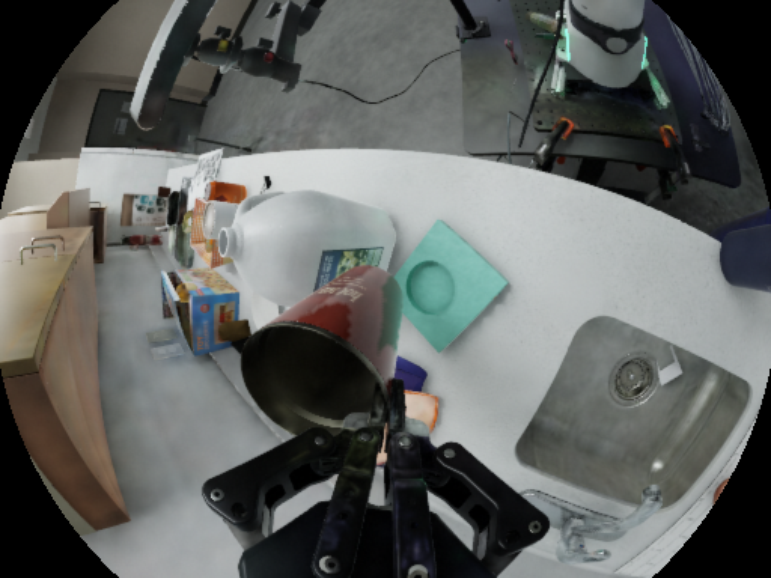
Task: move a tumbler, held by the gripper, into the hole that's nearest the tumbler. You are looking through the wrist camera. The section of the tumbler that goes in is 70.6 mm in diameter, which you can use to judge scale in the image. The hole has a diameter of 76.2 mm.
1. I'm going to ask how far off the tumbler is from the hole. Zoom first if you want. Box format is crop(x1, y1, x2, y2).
crop(130, 140, 510, 520)
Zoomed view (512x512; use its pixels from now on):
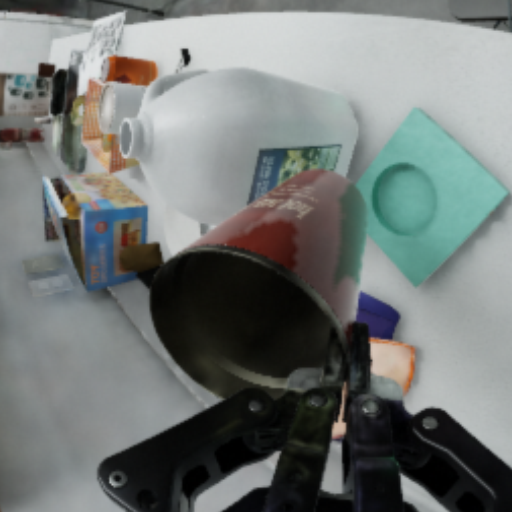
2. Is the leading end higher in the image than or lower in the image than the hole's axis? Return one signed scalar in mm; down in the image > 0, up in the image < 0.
-1.0
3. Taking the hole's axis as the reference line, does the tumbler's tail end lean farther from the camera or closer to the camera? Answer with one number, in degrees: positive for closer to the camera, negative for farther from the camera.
20
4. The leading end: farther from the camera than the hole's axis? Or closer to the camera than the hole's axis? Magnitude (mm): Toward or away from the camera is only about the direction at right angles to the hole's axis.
Can't tell exactly from this view: probably between 4.0 mm closer and 7.0 mm farther. I'd look again from closer, or from another side.
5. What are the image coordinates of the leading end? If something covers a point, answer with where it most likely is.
[321, 214]
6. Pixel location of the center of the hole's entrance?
[403, 199]
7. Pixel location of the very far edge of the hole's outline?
[372, 205]
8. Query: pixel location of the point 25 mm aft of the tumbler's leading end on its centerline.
[312, 228]
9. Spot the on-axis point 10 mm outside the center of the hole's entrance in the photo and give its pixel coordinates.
[398, 200]
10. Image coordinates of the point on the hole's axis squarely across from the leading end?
[320, 216]
